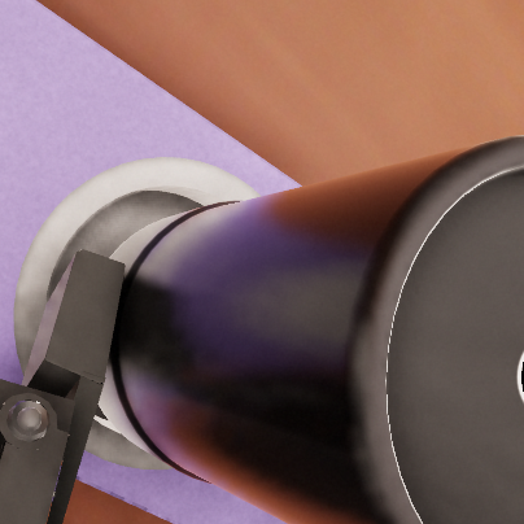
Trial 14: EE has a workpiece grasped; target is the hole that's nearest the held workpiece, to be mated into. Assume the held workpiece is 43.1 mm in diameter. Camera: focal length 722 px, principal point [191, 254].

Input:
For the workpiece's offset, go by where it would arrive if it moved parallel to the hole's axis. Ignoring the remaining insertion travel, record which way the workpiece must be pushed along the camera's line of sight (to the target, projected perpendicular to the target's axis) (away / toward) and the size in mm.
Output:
Toward, 3.8 mm
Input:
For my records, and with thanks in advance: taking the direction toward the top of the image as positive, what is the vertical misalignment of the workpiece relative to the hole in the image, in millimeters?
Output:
-2.5 mm
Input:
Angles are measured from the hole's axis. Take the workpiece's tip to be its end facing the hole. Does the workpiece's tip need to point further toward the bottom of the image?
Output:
No
